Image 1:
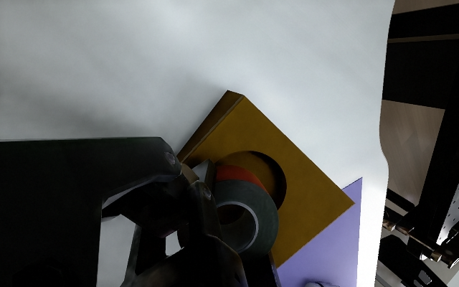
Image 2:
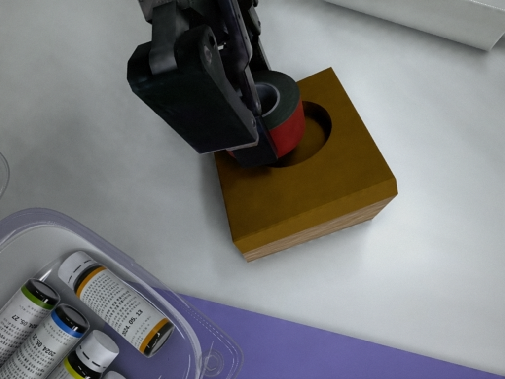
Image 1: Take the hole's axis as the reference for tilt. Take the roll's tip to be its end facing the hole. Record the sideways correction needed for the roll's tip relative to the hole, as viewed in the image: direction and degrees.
Right, 7°
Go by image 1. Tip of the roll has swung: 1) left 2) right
1
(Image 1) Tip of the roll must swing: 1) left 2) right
2
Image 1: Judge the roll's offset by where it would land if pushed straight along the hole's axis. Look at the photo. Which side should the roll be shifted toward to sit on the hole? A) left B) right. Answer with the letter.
B
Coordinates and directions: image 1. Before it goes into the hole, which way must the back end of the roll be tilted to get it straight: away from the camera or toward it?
The back end must be tilted 4° away from the camera.
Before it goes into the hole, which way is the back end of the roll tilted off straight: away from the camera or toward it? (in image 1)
The back end is tilted 4° toward the camera.
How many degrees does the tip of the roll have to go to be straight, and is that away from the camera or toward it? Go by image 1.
4°, toward the camera
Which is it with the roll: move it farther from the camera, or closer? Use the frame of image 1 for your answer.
Move it closer to the camera, 5.9 mm.
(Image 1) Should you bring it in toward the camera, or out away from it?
In toward the camera
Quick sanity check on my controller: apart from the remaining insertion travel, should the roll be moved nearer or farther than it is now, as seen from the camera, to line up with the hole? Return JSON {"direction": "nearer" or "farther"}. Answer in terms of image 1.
{"direction": "nearer"}
